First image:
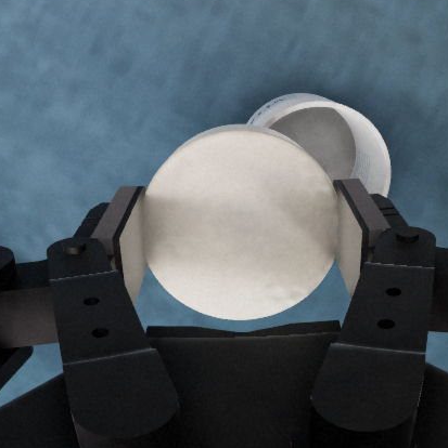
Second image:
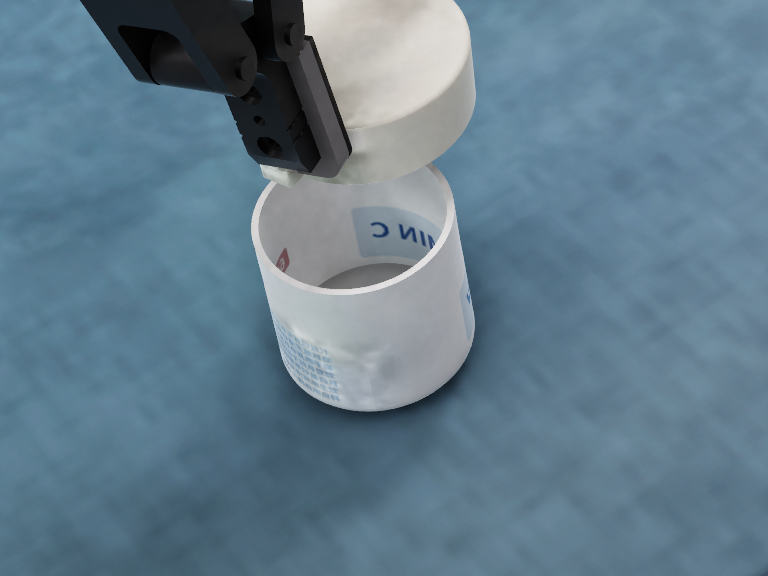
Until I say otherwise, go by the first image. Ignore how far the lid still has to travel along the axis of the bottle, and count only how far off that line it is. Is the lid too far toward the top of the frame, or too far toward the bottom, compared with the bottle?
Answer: Too far toward the bottom
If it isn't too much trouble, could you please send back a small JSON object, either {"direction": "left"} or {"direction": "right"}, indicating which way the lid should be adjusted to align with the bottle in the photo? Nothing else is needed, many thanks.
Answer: {"direction": "right"}
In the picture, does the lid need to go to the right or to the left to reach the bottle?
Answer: It needs to go to the right.
